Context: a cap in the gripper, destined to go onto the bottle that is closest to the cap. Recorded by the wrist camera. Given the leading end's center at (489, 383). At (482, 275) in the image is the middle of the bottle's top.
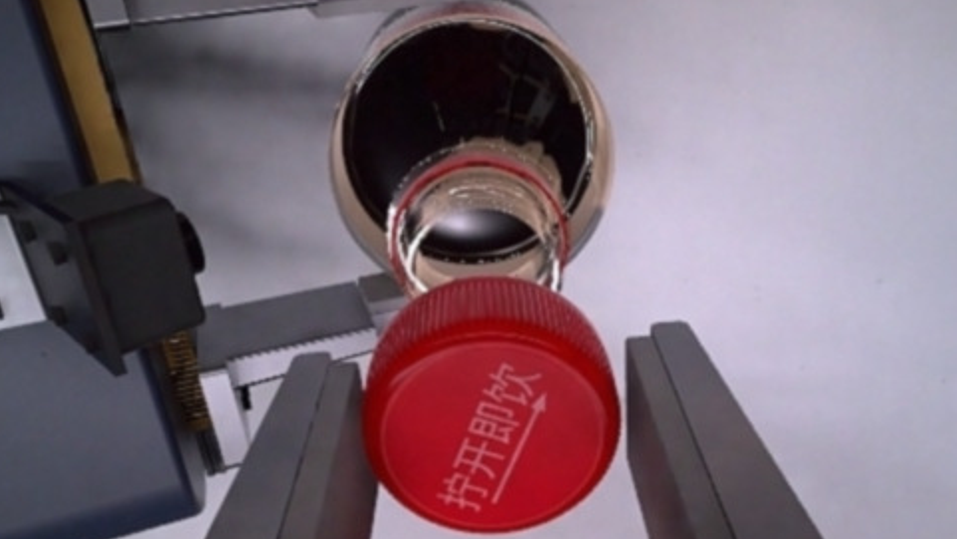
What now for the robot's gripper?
It's lined up and straight, so slide it straight on.
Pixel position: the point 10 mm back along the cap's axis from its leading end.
(492, 428)
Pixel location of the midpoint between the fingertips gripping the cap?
(497, 409)
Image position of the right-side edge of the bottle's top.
(562, 268)
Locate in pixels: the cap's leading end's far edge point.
(498, 478)
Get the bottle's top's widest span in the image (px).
159 px
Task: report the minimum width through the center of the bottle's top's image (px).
145 px
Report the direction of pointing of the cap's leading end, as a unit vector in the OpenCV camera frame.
[-0.05, -0.48, 0.87]
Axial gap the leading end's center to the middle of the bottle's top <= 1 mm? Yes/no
no
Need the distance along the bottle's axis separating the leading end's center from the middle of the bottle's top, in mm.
32.3 mm
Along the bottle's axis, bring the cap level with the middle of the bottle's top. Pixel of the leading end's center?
(481, 278)
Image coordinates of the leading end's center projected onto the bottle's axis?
(491, 379)
